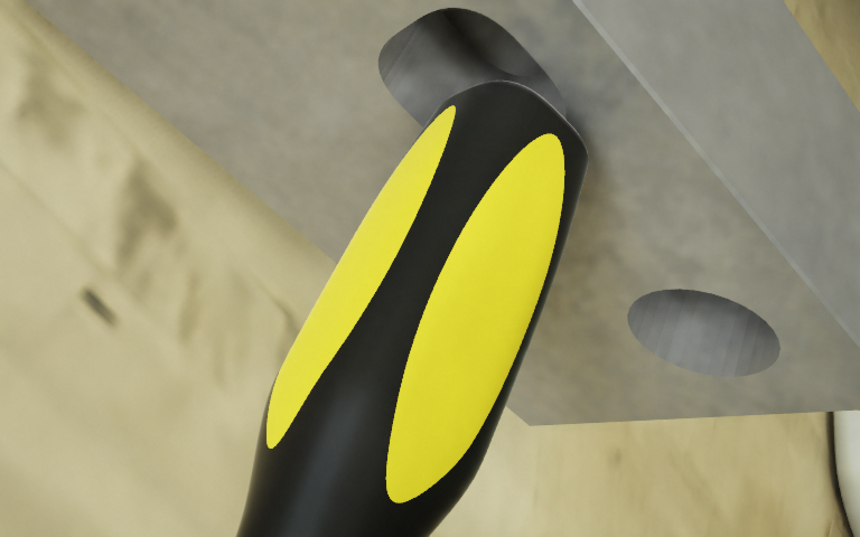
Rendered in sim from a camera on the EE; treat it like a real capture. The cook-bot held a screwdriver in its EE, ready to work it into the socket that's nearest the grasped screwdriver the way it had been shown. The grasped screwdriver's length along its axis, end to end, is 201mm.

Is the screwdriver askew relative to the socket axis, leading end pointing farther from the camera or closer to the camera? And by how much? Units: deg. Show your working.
Leading end at (518, 123)
50 mm back along its center line: (382, 408)
If it were straight, that would be at (382, 395)
The difference has a component of 13.8 px farther from the camera
At about 2.76 px/mm, that's 13.8 / 2.76 = 5.0 mm
Its tail end leans asin(5.0 / 50) = 6° that way, so its leading end points closer to the camera
Final answer: Closer, 6°

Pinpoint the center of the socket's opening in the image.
(469, 91)

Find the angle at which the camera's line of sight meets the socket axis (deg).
48°

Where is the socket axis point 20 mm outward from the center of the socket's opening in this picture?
(418, 183)

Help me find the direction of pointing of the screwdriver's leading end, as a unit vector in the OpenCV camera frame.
[0.40, -0.82, 0.41]

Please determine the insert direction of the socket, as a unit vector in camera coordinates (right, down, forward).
[0.39, -0.77, 0.50]

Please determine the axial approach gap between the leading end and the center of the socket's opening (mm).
1.7 mm

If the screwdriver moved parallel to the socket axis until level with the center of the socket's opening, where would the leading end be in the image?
(521, 116)

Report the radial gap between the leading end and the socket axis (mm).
9.1 mm
